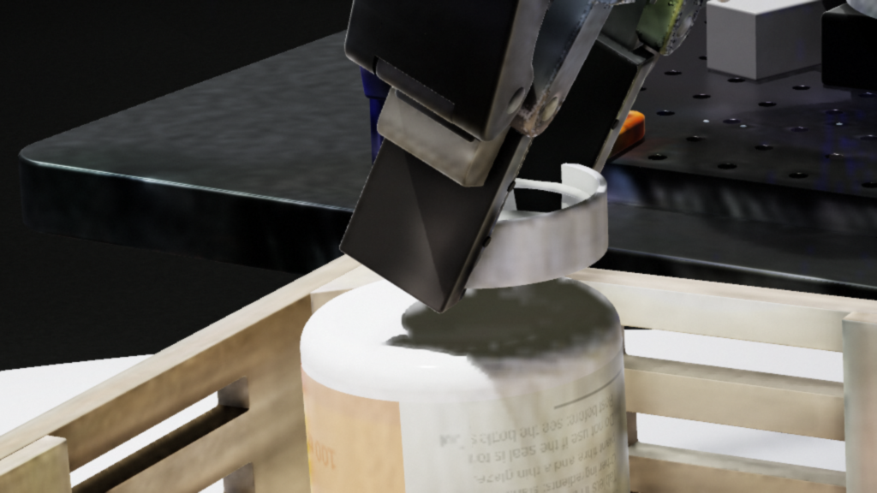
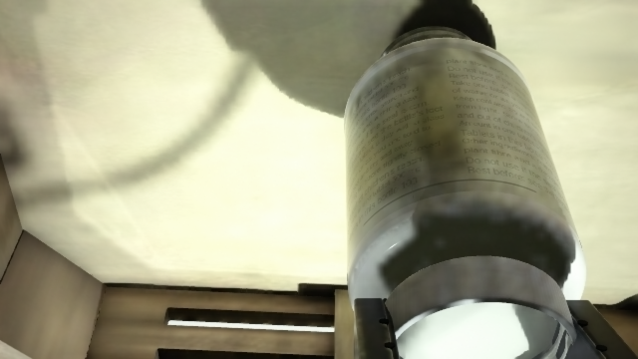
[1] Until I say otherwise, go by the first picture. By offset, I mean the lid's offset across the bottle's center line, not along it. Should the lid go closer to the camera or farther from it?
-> Farther
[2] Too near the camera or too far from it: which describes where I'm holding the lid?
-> Too near the camera.
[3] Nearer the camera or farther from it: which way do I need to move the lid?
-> Farther from it.
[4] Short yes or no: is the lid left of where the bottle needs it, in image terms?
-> No
